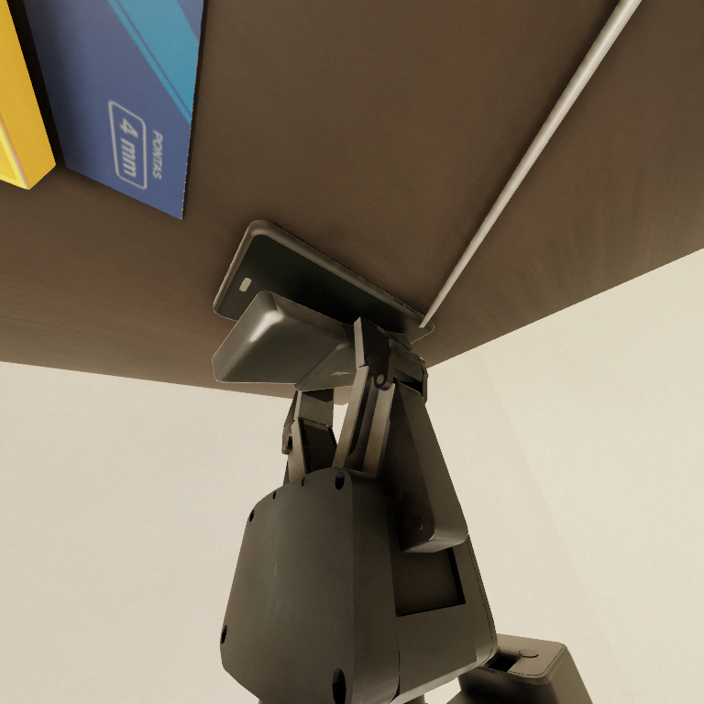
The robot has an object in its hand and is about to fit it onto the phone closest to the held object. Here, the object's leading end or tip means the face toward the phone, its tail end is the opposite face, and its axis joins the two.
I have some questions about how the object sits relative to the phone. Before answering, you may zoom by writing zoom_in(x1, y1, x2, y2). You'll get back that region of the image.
zoom_in(60, 50, 480, 470)
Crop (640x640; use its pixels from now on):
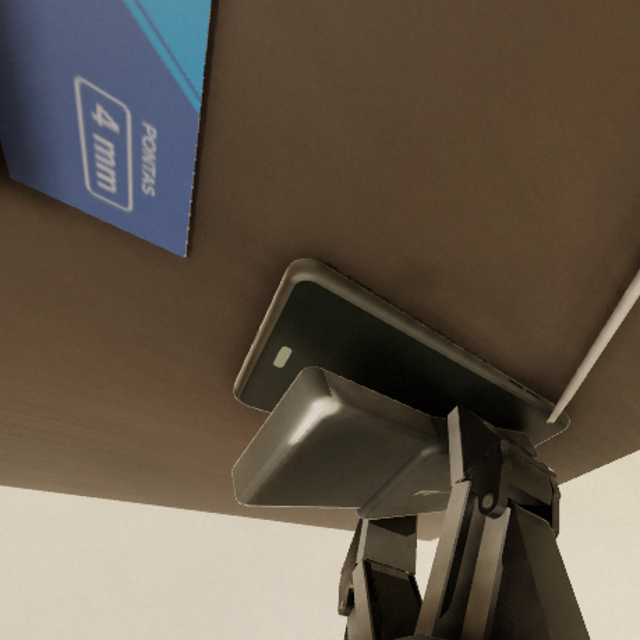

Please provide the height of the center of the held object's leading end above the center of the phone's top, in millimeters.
19.1

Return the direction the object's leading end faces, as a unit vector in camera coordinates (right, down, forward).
[-0.38, -0.83, 0.40]

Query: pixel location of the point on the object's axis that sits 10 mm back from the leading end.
(418, 472)

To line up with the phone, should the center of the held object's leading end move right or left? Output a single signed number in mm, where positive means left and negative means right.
-9.5

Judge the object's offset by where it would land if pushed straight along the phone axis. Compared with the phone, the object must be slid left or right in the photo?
Right

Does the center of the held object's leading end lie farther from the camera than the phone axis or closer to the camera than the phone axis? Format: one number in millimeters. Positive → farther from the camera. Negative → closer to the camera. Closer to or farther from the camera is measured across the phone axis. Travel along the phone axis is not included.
0.4

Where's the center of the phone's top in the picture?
(427, 416)

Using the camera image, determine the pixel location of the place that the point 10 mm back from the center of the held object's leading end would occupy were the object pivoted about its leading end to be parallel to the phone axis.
(412, 473)

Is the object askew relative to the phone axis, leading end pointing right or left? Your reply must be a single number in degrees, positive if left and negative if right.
15.8

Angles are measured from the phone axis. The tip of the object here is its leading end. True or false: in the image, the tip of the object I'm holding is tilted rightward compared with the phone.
False

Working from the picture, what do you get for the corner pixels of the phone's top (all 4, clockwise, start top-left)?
(294, 262), (575, 425), (481, 477), (228, 403)

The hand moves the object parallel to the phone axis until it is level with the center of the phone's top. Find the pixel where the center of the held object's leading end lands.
(407, 418)

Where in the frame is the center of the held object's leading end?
(410, 453)

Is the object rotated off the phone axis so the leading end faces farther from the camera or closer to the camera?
Closer

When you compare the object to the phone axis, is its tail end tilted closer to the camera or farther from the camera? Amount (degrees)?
2.6° farther

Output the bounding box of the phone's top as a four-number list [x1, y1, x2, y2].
[228, 262, 575, 477]
